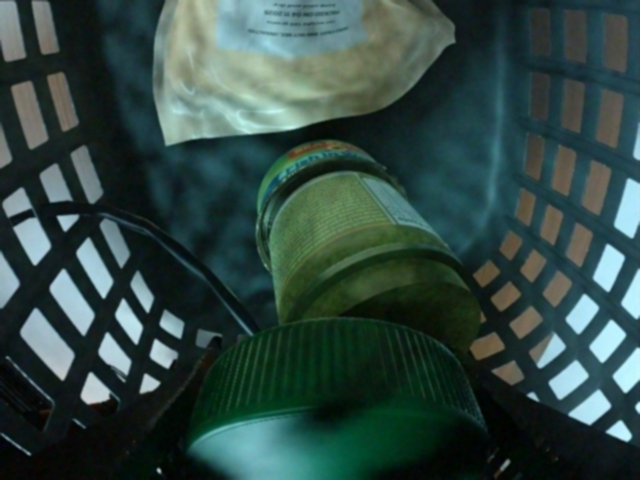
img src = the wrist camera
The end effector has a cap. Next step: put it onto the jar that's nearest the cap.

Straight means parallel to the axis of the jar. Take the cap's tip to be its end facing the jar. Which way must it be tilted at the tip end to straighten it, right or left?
left
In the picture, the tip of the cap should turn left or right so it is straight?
left
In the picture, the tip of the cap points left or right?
right
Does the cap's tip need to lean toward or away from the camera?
It needs to lean toward the camera.
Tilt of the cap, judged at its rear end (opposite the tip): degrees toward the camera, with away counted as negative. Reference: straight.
12°
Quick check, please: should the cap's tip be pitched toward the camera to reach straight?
Yes
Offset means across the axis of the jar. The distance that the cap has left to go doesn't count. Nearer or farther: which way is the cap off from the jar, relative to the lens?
Nearer
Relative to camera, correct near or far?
Far
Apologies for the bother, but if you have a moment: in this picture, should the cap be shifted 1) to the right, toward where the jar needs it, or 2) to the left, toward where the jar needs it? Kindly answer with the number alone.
1
